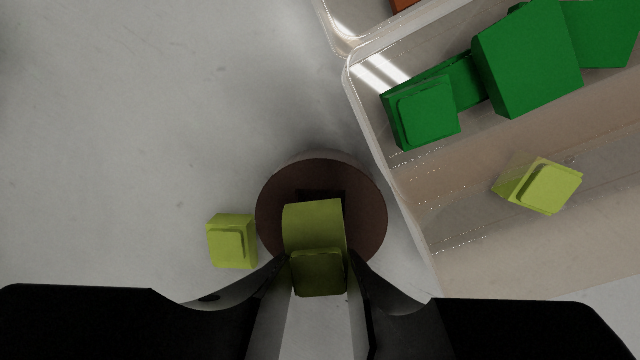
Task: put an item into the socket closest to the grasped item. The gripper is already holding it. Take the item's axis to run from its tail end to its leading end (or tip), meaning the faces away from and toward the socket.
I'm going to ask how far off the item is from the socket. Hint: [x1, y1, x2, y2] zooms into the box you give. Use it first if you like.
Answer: [250, 160, 390, 300]
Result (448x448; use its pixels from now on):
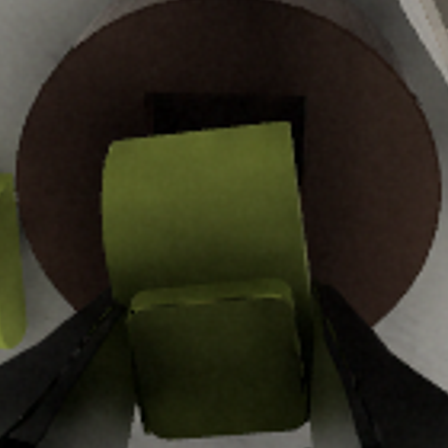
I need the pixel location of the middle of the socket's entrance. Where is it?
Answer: (224, 202)
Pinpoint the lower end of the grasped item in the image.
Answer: (219, 248)
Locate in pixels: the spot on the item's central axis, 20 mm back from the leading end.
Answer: (212, 314)
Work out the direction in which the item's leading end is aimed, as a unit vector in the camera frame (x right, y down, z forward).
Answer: [0.05, -0.31, 0.95]
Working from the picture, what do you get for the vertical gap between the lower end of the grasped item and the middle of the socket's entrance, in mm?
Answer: 19 mm
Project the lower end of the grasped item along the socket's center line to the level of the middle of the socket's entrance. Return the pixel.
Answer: (226, 198)
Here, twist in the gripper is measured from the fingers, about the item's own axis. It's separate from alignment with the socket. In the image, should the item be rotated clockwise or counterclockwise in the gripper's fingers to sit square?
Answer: clockwise
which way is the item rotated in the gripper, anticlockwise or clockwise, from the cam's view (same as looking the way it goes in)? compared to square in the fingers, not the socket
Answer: anticlockwise
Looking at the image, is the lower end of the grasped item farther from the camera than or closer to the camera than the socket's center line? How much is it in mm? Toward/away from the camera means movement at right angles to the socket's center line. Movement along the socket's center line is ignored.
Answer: closer, 1 mm
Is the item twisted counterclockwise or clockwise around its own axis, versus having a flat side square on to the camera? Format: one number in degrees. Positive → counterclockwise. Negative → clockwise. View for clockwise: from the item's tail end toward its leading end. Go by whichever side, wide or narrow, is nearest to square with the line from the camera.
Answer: 14
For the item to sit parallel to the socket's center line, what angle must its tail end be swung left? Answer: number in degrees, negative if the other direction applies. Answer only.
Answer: 1
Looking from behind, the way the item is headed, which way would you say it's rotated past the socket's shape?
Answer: Counterclockwise.
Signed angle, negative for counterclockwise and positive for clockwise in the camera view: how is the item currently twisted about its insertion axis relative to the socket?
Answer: -9°
